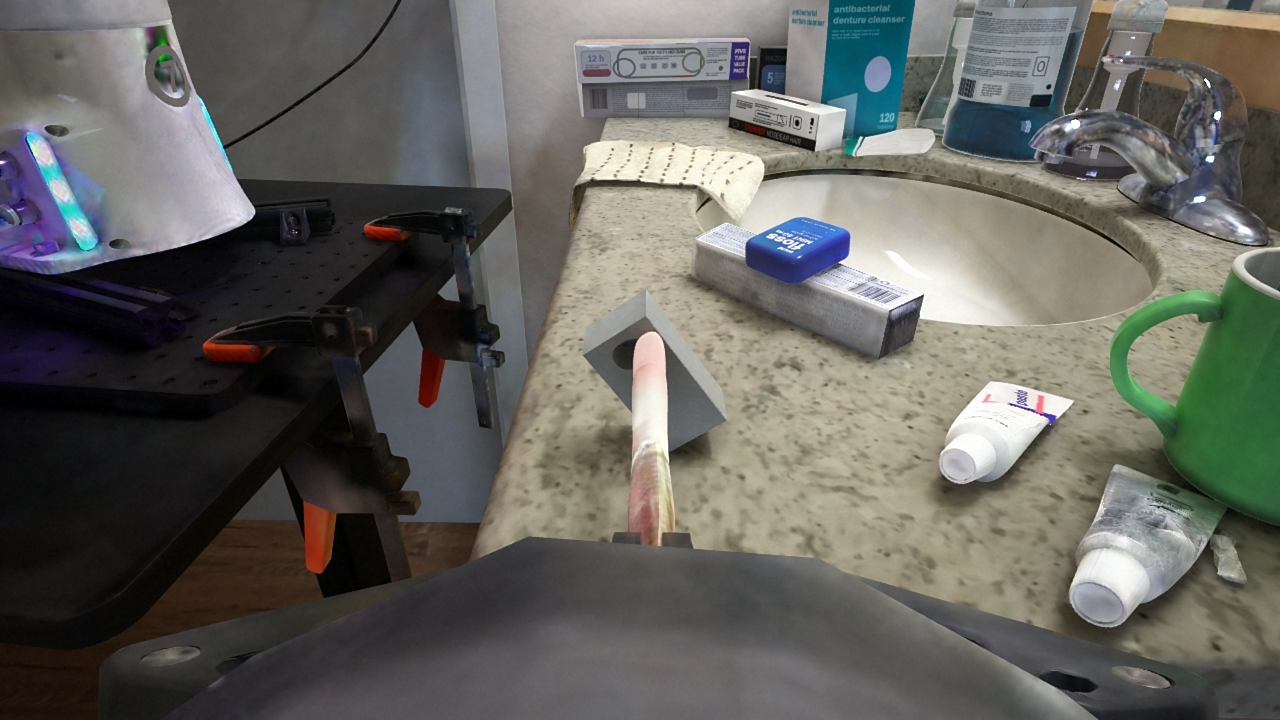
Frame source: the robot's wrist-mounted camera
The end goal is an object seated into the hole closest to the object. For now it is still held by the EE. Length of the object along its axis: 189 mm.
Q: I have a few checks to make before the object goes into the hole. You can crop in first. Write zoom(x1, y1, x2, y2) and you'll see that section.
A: zoom(570, 280, 710, 420)
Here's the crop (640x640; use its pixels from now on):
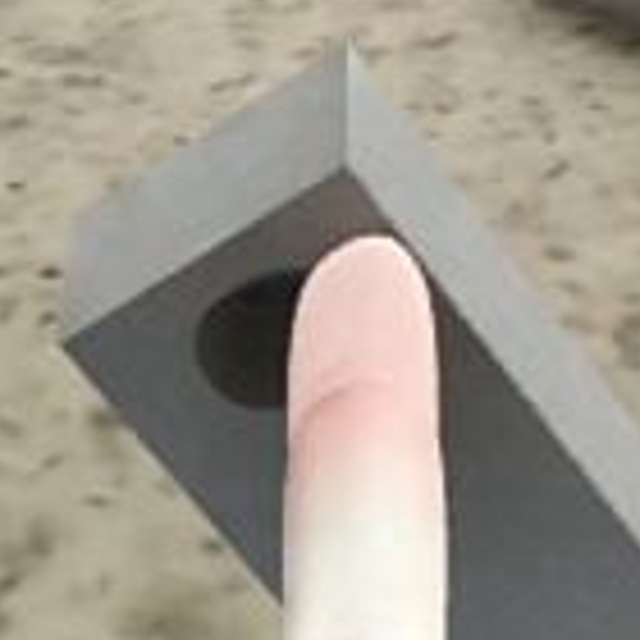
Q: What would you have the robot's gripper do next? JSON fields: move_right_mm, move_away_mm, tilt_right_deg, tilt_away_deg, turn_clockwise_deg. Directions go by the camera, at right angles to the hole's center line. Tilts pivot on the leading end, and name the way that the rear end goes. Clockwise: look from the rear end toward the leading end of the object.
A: {"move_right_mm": -6.9, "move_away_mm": 8.0, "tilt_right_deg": 0, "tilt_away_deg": -1, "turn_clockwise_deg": 0}
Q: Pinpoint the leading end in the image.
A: (361, 265)
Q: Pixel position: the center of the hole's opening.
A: (279, 339)
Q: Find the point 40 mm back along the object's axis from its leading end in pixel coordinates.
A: (362, 530)
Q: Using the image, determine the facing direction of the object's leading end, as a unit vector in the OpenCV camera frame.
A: [0.01, -0.51, 0.86]
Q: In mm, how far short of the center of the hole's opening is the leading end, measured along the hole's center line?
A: 1.2 mm
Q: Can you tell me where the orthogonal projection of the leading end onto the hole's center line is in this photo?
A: (279, 346)
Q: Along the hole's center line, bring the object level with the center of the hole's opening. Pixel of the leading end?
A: (361, 258)
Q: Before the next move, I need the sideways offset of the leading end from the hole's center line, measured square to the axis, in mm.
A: 10.6 mm
